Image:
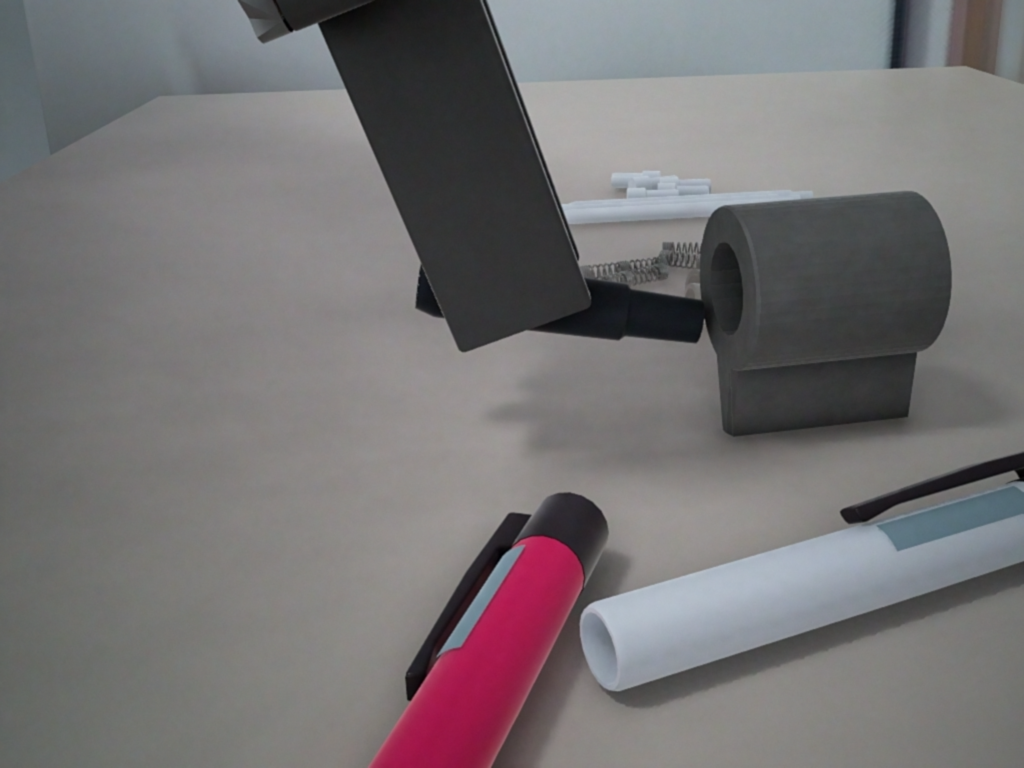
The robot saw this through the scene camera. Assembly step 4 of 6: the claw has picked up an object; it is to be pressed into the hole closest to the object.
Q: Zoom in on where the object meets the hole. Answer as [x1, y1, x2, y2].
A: [550, 180, 830, 460]
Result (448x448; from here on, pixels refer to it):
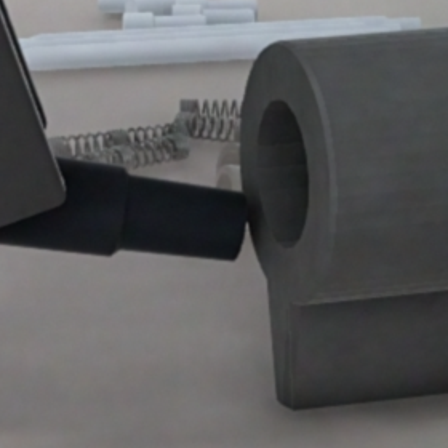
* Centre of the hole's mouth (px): (281, 174)
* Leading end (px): (236, 226)
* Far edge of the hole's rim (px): (257, 177)
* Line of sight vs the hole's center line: 70°
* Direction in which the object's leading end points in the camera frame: [0.99, 0.12, 0.11]
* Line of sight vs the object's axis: 75°
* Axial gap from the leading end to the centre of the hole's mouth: 2.2 mm
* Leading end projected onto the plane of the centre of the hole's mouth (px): (255, 224)
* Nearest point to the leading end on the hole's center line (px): (262, 175)
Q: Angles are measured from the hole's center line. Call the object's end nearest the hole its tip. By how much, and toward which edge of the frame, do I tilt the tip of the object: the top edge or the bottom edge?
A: 13° toward the top edge
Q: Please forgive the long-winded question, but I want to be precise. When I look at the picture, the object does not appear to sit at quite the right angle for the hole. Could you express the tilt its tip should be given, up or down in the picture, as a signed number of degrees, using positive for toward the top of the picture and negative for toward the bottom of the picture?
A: +13°
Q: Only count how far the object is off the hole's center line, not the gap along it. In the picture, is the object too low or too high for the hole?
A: It's too low in the picture.
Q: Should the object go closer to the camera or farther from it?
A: Closer
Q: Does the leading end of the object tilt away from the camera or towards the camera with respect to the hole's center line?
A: Towards
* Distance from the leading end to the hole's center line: 11.3 mm
